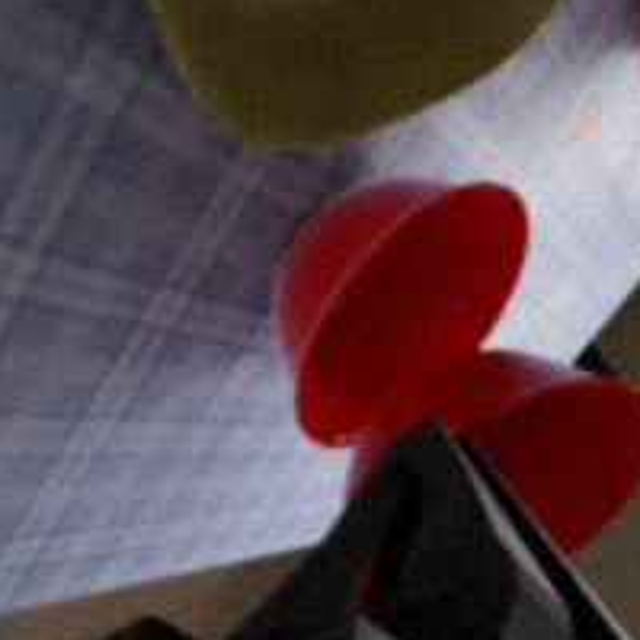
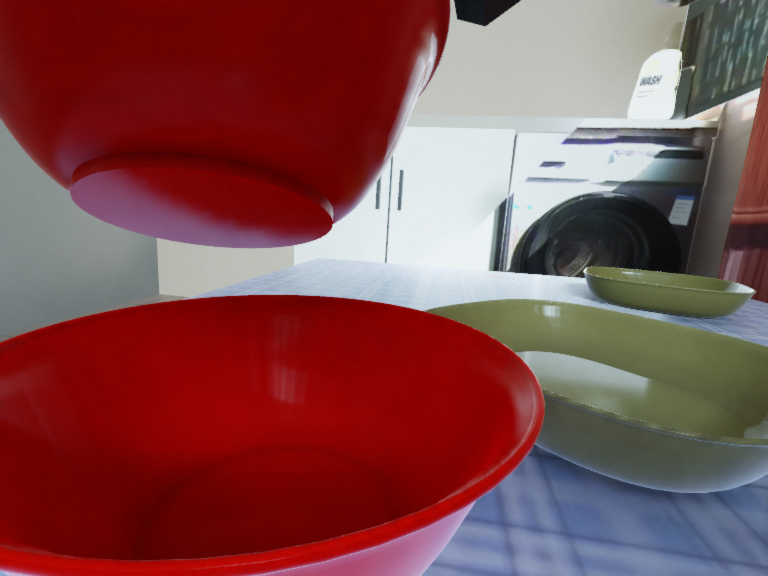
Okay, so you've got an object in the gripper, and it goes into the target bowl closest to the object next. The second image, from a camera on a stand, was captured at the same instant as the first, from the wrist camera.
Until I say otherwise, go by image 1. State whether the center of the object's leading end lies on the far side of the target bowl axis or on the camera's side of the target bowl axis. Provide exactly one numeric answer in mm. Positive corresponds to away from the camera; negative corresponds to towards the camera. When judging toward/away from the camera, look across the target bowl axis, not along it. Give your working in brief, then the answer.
Image 1: leading end at x=437, y=416, target bowl at x=422, y=329
Image 2: leading end at x=217, y=219, target bowl at x=277, y=347
Let g be the gap along the axis, d the offset away from image 1's camera, and s the offset downward in image 1
s ≈ 19.4 mm
In image 1 it looks 22.7 mm out along the axis: 0.9 g + 0.44 d - 0.02 s = 22.7
In image 2 it looks 30.2 mm out along the axis: 0.94 g - 0.27 d + 0.19 s = 30.2
Solving: g = 27.3 mm, d = -3.3 mm
=> -3.3
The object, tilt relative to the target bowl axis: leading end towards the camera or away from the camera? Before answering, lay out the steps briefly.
If it were straight, the object would be seen about 70° from end-on
It's seen about 54° from end-on
Its rear end leans 70 - 54 = 16° towards the camera, so its leading end points away from the camera
=> Away
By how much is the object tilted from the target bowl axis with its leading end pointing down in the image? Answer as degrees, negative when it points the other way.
-10
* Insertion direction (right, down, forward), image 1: [-0.70, -0.64, 0.31]
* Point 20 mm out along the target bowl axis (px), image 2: x=278, y=258
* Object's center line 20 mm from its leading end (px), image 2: x=221, y=140
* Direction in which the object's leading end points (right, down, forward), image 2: [0.01, 0.99, -0.15]
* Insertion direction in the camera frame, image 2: [-0.06, 0.98, 0.18]
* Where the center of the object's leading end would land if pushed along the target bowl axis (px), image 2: x=219, y=330
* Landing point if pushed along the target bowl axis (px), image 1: x=383, y=368
